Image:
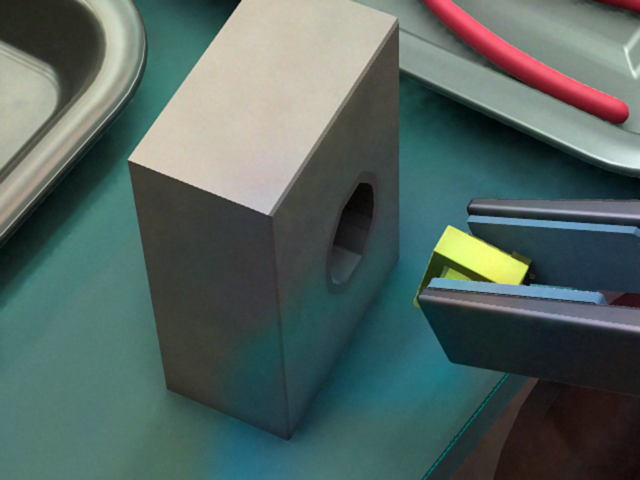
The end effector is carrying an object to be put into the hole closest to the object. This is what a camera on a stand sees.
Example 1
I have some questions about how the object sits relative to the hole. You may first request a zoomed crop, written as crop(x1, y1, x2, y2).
crop(270, 150, 480, 360)
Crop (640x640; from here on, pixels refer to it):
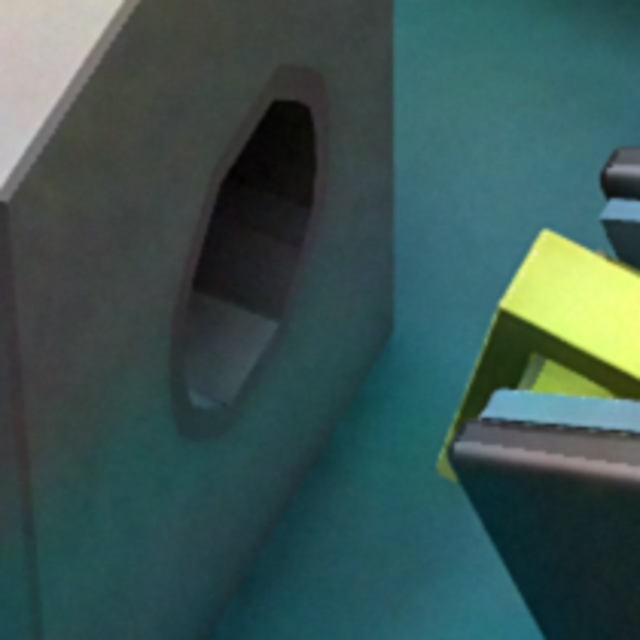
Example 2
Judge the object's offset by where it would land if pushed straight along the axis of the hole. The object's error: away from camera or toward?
Toward the camera.
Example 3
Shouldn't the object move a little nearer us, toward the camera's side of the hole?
No
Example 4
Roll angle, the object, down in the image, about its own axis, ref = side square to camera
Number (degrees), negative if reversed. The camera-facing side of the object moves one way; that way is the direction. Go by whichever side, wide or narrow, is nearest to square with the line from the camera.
-32
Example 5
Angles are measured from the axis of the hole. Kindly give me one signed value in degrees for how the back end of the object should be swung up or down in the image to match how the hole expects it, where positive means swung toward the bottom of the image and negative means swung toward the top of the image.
-6°
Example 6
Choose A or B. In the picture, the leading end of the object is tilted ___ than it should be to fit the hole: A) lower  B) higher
B
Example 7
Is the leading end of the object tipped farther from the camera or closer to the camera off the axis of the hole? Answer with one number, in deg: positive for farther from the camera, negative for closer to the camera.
-10
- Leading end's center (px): (487,351)
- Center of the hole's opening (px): (251,255)
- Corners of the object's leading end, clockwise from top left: (544,225), (477,395), (432,472), (498,304)
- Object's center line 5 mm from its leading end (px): (546,382)
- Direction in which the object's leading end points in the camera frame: [-0.88, -0.46, 0.12]
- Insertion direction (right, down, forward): [-0.89, -0.35, 0.29]
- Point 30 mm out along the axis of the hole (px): (605,394)
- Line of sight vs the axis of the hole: 74 degrees
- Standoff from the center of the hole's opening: 22.2 mm
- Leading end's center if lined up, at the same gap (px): (511,357)
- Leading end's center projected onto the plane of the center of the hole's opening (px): (223,247)
